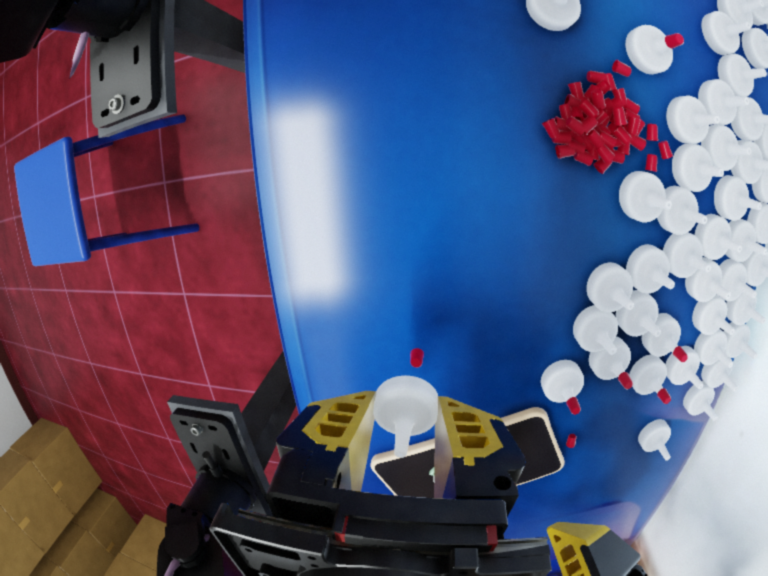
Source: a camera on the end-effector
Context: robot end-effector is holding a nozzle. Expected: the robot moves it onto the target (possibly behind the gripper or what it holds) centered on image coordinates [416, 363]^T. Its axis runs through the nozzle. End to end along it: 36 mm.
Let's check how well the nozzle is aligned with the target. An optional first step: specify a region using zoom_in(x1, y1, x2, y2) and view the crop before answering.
zoom_in(350, 330, 490, 470)
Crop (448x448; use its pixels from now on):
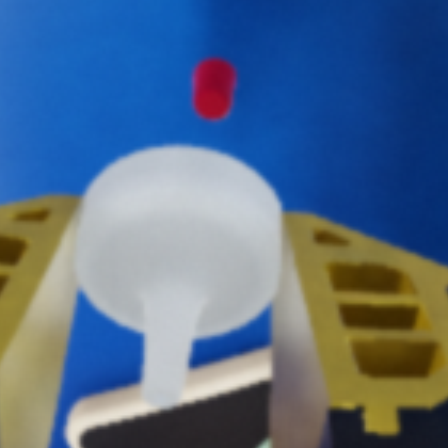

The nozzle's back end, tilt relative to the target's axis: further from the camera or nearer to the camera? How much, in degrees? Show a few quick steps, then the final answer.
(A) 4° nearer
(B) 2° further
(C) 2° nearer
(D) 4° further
Leading end at [182, 223]
30 mm back along its center line: [165, 366]
If it were straight, that would be at [166, 357]
The difference has a component of 9.5 px further from the camera
At about 4.93 px/mm, that's 9.5 / 4.93 = 1.9 mm
Its back end leans asin(1.9 / 30) = 4° that way, so its leading end points nearer to the camera
So: D
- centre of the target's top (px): [212, 106]
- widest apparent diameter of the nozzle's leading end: 204 px
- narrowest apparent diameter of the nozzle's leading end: 148 px
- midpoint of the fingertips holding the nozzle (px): [180, 232]
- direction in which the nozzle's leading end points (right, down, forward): [0.12, -0.42, 0.90]
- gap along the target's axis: 35.1 mm
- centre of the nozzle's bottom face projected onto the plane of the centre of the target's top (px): [195, 103]
